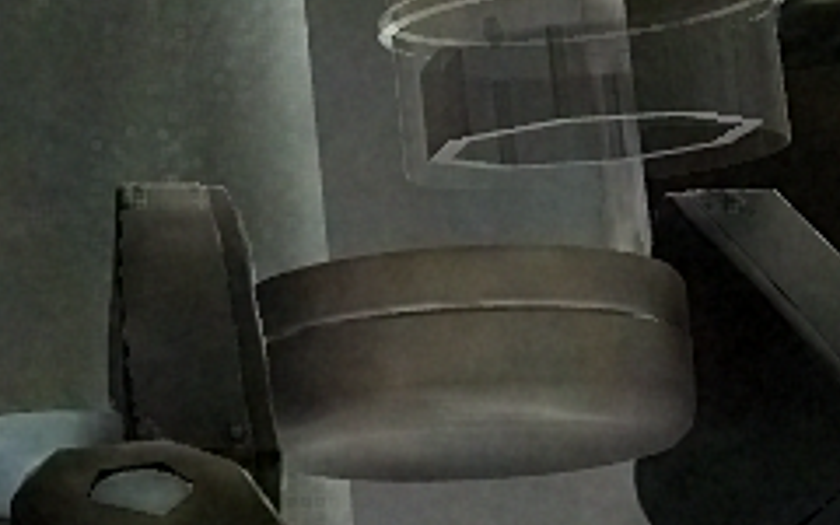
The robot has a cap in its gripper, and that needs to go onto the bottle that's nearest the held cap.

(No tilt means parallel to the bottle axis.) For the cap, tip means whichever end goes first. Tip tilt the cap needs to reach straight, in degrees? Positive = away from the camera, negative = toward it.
-6°
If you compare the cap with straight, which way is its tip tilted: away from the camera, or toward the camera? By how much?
Away from the camera, 6 degrees
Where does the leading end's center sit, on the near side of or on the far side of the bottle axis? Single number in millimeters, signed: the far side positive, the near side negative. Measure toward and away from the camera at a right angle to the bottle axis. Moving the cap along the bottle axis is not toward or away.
-12.8
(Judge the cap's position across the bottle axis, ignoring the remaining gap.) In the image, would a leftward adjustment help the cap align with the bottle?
No
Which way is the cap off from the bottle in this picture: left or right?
left
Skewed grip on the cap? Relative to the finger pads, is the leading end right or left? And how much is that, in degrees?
left, 1°
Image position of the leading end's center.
(455,292)
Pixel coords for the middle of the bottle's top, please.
(593,142)
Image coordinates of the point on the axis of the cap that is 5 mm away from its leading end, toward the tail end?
(462,375)
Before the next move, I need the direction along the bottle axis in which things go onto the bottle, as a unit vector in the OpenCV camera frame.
[-0.06, -0.97, 0.22]
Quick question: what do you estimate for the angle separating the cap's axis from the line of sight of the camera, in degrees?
79°
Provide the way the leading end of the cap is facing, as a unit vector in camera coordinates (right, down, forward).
[-0.02, -0.95, 0.31]
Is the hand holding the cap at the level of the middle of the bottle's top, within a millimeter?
no
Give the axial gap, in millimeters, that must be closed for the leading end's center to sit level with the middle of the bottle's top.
10.1 mm
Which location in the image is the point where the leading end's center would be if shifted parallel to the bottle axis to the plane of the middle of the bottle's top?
(437,125)
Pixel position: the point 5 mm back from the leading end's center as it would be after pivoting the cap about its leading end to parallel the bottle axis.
(463,376)
